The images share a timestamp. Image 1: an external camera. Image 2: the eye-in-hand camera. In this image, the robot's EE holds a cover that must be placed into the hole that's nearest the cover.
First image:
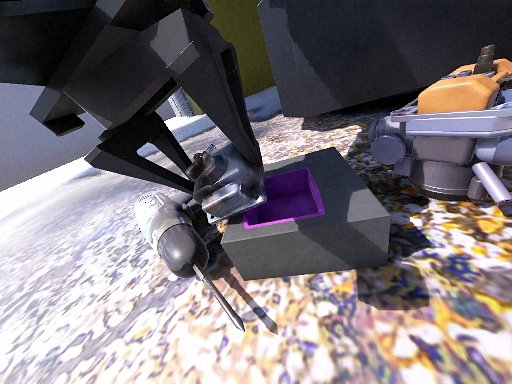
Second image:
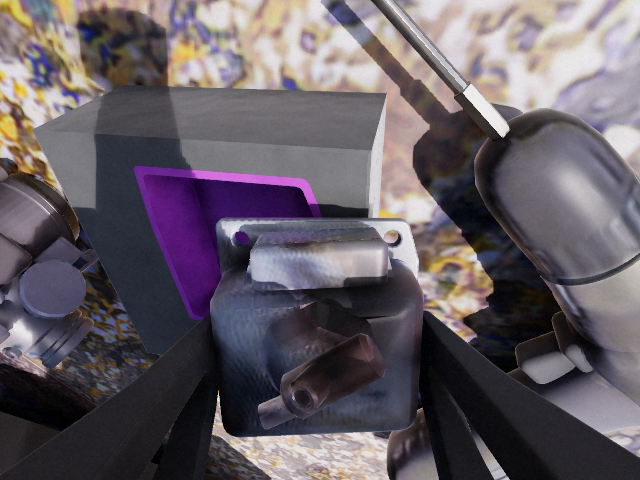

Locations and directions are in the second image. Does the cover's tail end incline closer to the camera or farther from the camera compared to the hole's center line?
closer

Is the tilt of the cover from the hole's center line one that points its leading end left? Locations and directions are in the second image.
yes
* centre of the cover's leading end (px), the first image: (235, 182)
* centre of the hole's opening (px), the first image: (278, 193)
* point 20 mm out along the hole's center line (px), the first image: (272, 174)
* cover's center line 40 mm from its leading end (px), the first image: (201, 154)
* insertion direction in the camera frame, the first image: [0.32, 0.81, 0.50]
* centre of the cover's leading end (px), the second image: (320, 323)
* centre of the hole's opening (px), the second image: (243, 264)
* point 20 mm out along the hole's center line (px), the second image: (220, 304)
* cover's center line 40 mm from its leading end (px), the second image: (323, 417)
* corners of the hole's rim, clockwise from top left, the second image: (138, 173), (321, 188), (327, 336), (190, 314)
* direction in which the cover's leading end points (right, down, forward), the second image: [-0.01, -0.28, 0.96]
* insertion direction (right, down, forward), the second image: [0.22, -0.61, 0.76]
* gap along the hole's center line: 20.2 mm
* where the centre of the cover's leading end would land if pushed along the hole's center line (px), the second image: (333, 278)
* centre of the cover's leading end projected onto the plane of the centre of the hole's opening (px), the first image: (243, 200)
